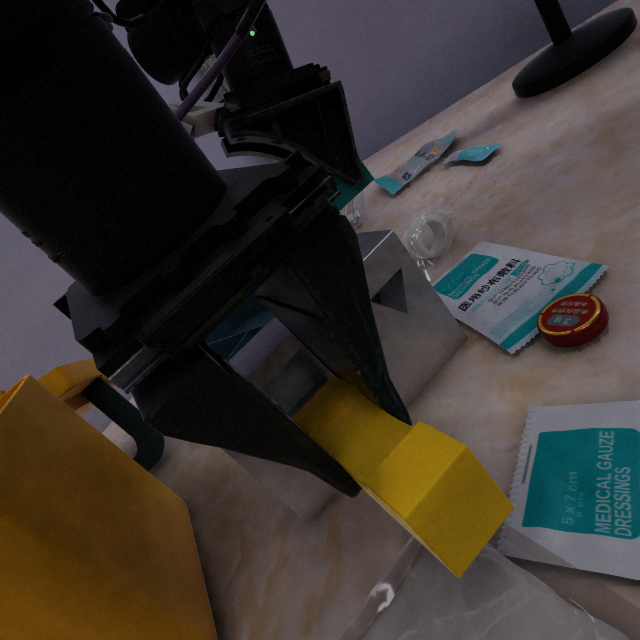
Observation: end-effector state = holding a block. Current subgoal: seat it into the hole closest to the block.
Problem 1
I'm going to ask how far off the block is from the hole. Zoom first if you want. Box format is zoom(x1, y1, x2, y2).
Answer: zoom(170, 270, 490, 590)
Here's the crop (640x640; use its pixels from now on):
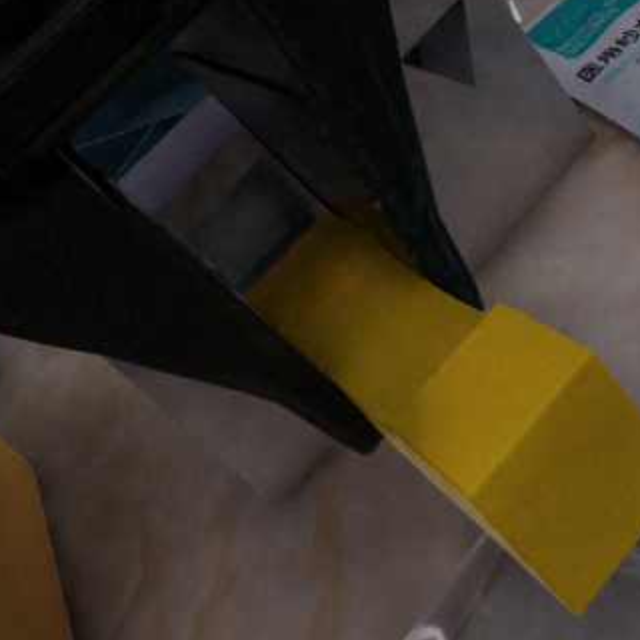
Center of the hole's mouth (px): (269, 235)
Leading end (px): (324, 295)
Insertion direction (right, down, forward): [-0.41, -0.13, 0.90]
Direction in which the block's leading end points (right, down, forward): [-0.39, -0.11, 0.91]
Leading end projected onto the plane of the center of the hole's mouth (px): (277, 260)
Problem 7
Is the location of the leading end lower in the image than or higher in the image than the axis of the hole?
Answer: Lower
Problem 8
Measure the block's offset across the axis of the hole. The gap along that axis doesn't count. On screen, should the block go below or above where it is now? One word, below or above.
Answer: above
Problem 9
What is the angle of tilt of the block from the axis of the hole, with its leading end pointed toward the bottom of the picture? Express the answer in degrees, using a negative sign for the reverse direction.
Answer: +1
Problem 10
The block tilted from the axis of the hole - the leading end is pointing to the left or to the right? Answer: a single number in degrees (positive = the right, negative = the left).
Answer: +1
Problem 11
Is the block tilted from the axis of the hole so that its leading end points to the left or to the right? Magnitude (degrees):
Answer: 1° right
